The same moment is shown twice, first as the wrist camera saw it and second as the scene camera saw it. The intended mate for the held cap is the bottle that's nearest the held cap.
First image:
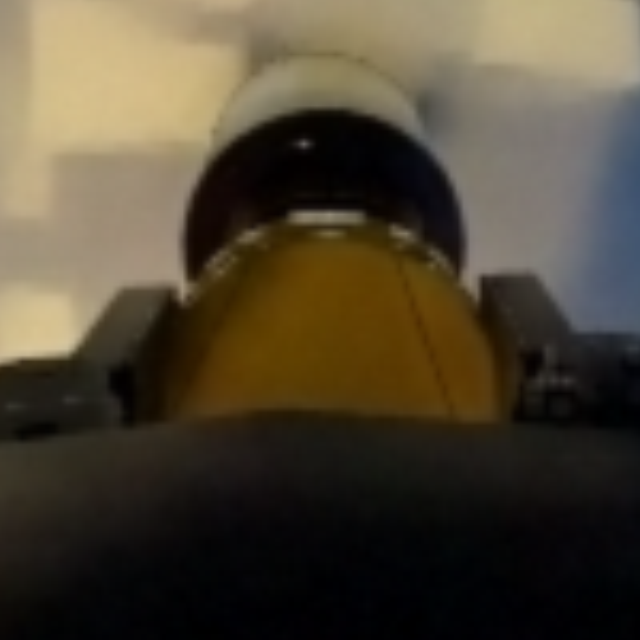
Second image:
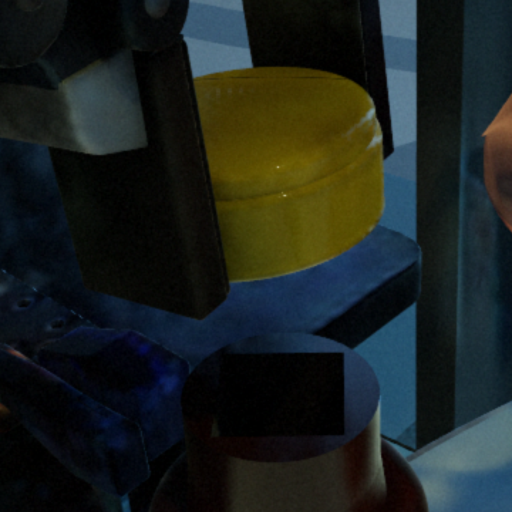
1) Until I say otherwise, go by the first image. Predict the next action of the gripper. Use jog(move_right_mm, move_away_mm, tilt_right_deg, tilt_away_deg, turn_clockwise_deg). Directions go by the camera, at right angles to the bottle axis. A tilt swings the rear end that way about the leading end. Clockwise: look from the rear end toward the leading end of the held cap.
jog(0.6, 2.7, 0, 5, 0)
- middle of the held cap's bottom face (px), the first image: (328, 366)
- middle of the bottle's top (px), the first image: (328, 299)
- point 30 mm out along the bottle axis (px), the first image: (333, 373)
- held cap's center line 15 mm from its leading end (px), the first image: (329, 404)
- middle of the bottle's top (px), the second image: (280, 392)
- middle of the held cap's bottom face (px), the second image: (252, 211)
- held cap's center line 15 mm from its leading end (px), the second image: (238, 120)
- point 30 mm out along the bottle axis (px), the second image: (271, 237)
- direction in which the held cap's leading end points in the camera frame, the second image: [0.11, 0.89, 0.44]
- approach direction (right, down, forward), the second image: [0.04, 0.88, 0.48]
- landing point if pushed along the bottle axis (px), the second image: (265, 389)
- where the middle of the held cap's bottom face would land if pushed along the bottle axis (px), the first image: (323, 282)
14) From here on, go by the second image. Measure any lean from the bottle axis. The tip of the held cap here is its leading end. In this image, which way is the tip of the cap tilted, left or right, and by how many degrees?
Right, 4 degrees
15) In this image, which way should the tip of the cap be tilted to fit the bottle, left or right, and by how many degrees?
Left, 4 degrees
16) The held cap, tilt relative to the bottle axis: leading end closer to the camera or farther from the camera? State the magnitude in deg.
closer, 3 degrees
